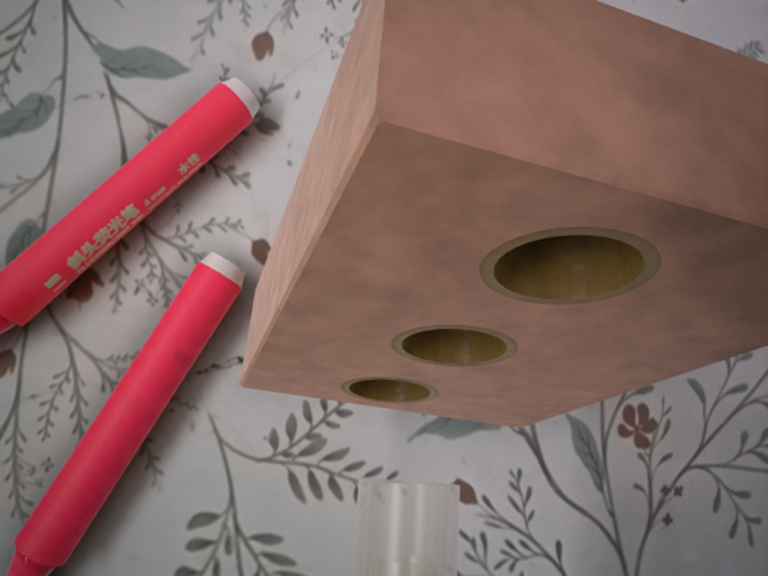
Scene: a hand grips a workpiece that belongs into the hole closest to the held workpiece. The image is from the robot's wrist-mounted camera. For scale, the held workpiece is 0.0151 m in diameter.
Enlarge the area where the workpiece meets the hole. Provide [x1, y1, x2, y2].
[150, 176, 550, 576]
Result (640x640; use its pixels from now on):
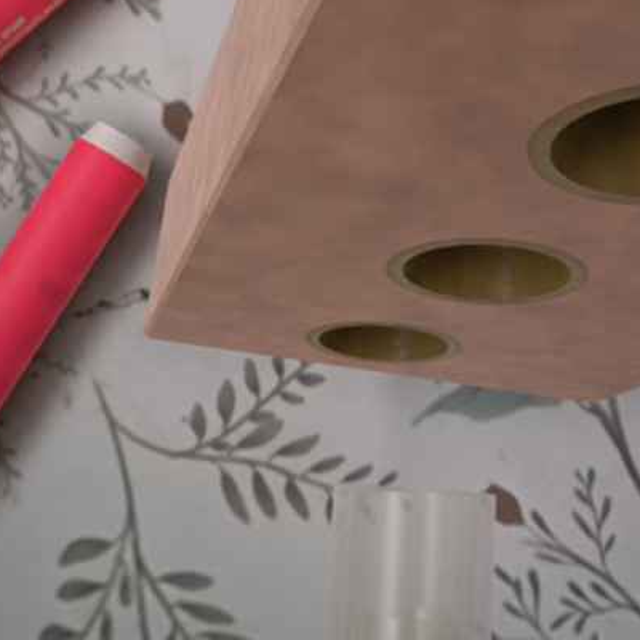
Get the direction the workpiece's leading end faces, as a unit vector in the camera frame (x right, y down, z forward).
[0.06, -0.96, 0.29]
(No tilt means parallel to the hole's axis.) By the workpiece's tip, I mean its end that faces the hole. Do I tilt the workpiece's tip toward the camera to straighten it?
No.
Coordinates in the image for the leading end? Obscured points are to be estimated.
[414, 488]
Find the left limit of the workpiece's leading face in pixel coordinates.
[334, 483]
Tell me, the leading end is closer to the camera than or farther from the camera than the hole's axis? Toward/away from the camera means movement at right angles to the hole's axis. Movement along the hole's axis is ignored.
Closer
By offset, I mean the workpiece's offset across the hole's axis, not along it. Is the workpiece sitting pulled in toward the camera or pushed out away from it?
Pulled in toward the camera, 5.9 mm.
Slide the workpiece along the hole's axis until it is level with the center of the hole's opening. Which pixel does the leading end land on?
[426, 253]
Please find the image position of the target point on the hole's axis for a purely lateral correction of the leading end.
[481, 500]
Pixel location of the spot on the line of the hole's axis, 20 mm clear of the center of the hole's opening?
[482, 463]
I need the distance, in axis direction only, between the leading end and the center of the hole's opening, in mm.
23.6
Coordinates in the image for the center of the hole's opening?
[486, 274]
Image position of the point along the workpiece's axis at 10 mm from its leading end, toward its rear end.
[408, 603]
